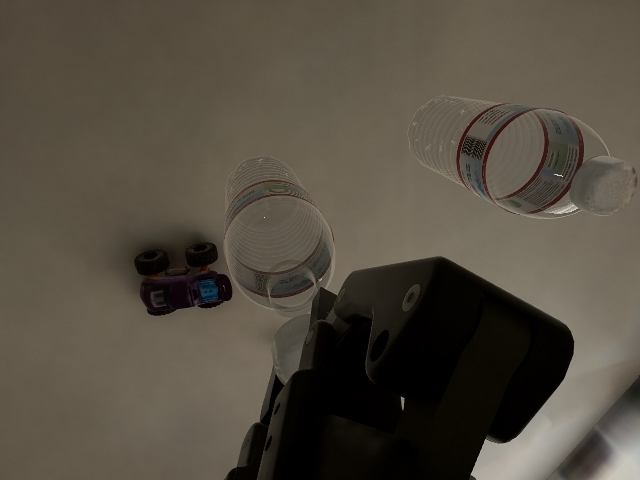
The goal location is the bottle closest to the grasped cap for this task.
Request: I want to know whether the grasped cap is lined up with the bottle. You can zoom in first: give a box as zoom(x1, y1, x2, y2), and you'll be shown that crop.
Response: zoom(260, 250, 410, 400)
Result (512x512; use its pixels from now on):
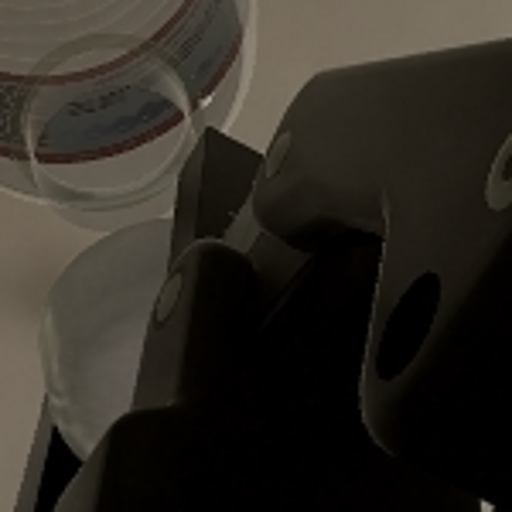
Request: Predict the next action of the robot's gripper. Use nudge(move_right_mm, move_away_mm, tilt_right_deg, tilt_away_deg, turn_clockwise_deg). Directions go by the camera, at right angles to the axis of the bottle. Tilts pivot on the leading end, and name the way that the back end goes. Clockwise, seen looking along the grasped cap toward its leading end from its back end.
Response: nudge(-0.6, -0.1, 0, 0, 0)
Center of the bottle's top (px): [116, 159]
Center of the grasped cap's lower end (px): [165, 325]
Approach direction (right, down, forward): [-0.18, -0.36, 0.91]
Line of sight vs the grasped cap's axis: 36 degrees
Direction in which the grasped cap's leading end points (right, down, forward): [-0.17, -0.37, 0.91]
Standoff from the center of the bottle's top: 38.5 mm
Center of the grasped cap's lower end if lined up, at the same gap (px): [159, 326]
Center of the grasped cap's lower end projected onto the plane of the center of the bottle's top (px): [120, 159]
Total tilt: 1 degree
